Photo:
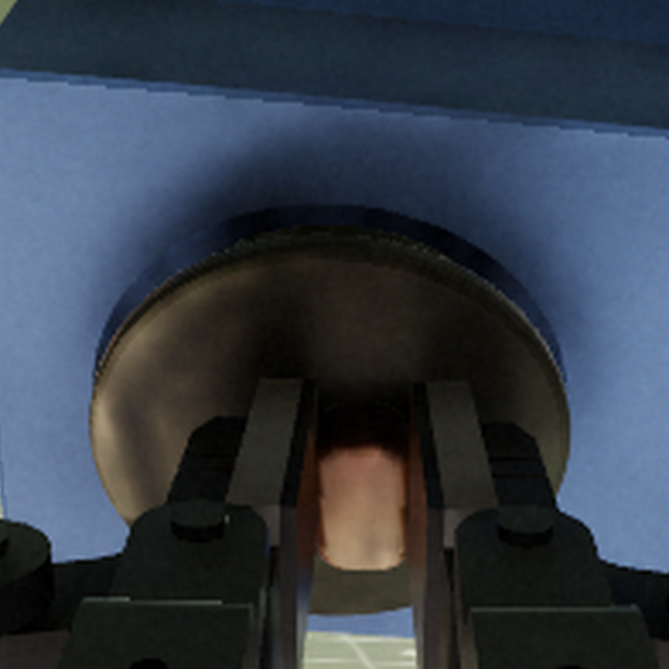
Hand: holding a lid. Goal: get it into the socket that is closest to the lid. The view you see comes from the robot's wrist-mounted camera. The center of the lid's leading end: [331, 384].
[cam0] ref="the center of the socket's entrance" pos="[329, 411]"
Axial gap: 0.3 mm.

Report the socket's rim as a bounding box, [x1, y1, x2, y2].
[92, 204, 567, 577]
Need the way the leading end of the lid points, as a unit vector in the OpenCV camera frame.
[-0.02, -0.48, 0.88]
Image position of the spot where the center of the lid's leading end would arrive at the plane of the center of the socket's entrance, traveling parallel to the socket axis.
[332, 383]
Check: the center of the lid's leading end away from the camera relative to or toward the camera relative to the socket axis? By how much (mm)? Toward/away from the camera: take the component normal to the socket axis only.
4.7 mm toward
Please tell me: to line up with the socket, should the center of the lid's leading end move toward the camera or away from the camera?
away
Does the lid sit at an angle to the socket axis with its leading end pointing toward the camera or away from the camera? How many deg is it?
0°
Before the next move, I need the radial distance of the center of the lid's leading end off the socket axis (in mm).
4.7
